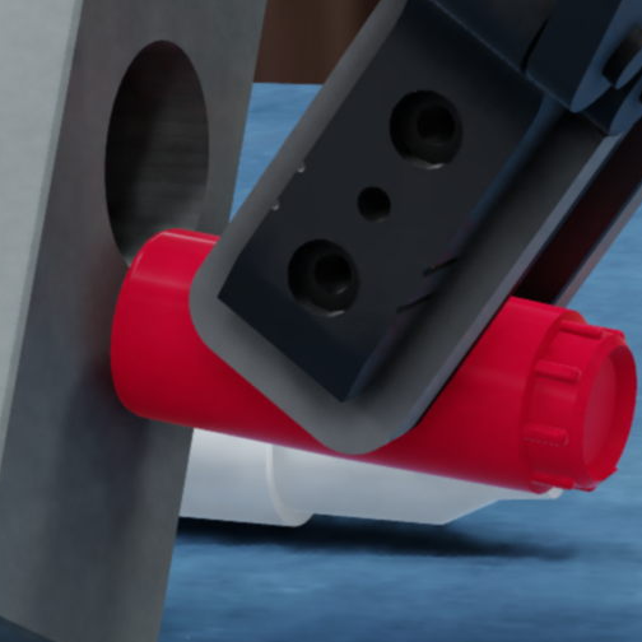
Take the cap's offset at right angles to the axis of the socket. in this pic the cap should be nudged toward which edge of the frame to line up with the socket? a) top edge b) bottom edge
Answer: a

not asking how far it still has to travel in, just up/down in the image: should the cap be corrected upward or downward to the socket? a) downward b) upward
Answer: b

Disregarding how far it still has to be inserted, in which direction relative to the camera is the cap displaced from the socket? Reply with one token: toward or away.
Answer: toward

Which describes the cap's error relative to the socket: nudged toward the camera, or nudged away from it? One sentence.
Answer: It's nudged toward the camera.

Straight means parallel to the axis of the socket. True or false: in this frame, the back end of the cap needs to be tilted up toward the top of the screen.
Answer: True
